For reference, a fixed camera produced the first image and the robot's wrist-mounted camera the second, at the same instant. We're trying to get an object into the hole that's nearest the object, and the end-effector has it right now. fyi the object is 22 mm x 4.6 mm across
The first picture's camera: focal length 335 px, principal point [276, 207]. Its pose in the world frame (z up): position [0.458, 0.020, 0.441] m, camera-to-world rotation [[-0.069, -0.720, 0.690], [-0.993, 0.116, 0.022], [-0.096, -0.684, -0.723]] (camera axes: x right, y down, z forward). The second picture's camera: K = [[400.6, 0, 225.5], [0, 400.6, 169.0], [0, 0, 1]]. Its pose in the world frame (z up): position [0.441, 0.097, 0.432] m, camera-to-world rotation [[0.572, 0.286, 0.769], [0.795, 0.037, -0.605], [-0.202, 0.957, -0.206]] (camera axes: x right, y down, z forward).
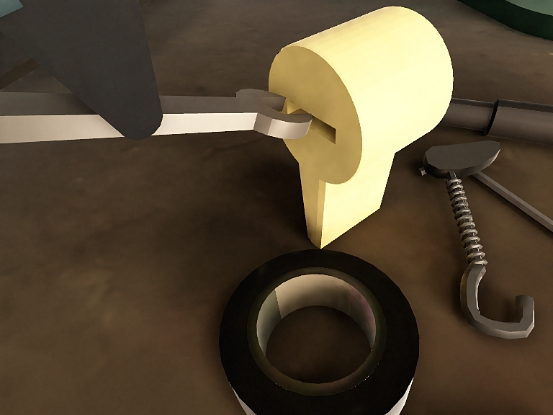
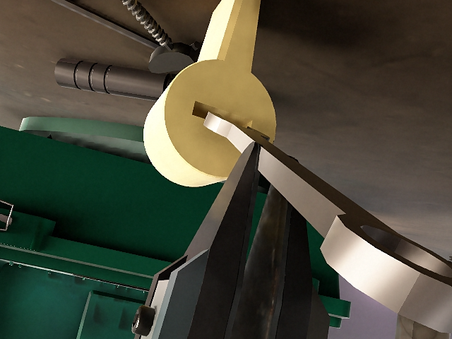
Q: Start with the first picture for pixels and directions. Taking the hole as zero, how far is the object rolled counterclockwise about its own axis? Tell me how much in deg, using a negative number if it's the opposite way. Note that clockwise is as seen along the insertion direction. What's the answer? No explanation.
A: -5
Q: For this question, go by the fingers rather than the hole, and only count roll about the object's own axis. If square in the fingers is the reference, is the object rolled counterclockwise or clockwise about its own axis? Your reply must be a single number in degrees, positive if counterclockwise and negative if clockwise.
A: 1
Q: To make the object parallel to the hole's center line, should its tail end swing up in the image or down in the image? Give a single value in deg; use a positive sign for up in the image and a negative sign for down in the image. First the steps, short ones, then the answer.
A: Leading end at [296, 112]
50 mm back along its center line: [123, 115]
If it were straight, that would be at [136, 190]
The difference has a component of 65.3 px up in the image
At about 4.73 px/mm, that's 65.3 / 4.73 = 13.8 mm
Its tail end leans asin(13.8 / 50) = 16° that way, so its leading end points down in the image
So: -16
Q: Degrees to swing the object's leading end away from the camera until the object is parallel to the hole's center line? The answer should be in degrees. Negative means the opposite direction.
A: -19
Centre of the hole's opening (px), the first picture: [309, 121]
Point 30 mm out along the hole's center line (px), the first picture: [224, 164]
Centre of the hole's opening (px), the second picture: [223, 117]
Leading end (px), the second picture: [231, 126]
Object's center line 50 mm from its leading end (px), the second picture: [272, 160]
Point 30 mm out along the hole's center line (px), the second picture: [260, 92]
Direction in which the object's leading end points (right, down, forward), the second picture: [-0.18, -0.26, 0.95]
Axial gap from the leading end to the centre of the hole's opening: 3.0 mm
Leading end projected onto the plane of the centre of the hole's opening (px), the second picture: [227, 128]
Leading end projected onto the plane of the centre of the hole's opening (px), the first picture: [303, 108]
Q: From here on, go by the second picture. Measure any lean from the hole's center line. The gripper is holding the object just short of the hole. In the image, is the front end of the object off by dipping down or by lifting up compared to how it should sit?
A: up
